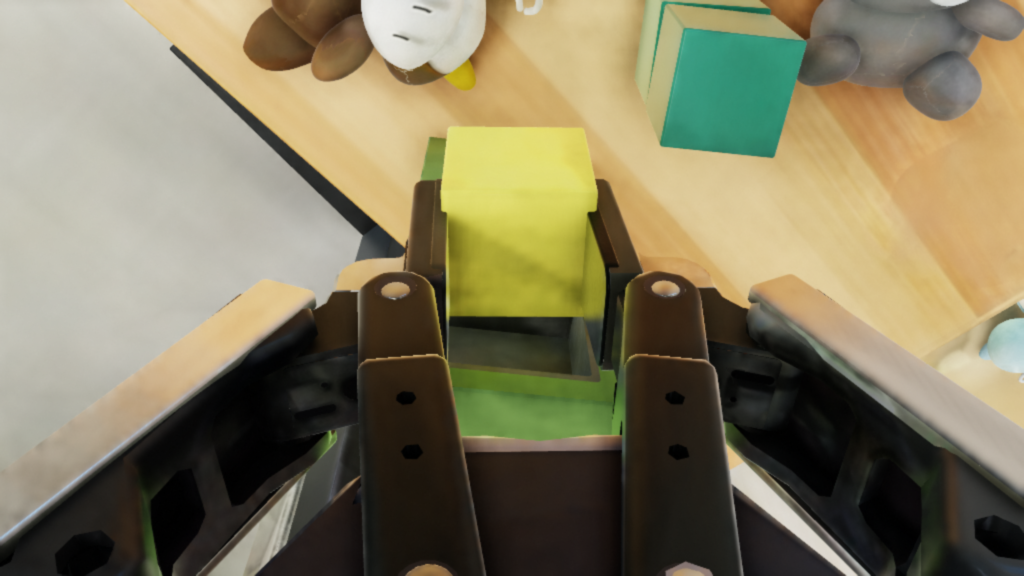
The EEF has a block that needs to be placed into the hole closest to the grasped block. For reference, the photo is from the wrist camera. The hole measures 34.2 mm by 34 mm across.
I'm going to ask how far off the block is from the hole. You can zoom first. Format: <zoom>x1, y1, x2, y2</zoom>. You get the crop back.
<zoom>390, 100, 730, 440</zoom>
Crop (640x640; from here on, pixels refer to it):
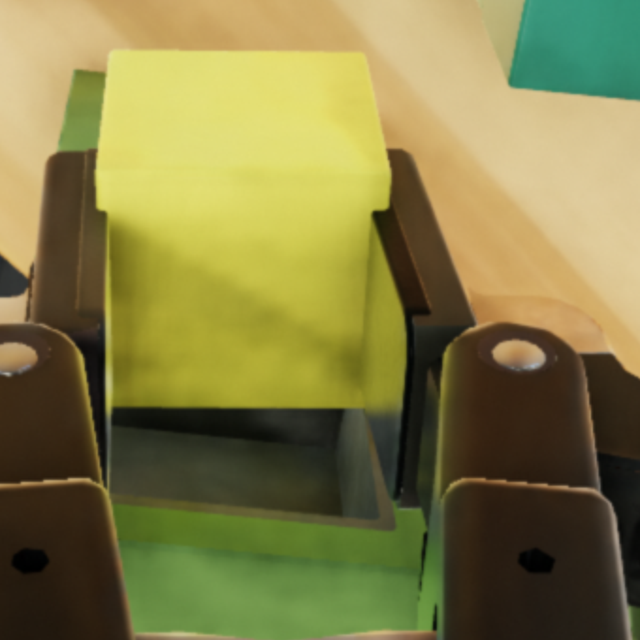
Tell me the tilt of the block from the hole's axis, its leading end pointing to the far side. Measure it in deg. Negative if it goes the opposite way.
4
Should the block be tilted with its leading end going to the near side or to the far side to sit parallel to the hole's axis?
near side
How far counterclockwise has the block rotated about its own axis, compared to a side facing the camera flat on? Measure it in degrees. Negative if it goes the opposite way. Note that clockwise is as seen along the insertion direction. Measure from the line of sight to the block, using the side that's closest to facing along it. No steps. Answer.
2
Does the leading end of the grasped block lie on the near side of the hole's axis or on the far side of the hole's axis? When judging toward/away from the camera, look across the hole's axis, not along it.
far side
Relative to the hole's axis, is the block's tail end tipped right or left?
left
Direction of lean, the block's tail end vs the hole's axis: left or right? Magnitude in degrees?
left, 6°
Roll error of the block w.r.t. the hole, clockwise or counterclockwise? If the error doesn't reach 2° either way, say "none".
none
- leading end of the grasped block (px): x=235, y=334
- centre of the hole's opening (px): x=222, y=415
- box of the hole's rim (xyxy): [63, 324, 380, 520]
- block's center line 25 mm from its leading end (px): x=239, y=142
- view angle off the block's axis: 55°
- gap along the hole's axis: 8 mm
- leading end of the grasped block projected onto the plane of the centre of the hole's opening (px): x=225, y=392
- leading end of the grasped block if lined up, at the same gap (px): x=231, y=357
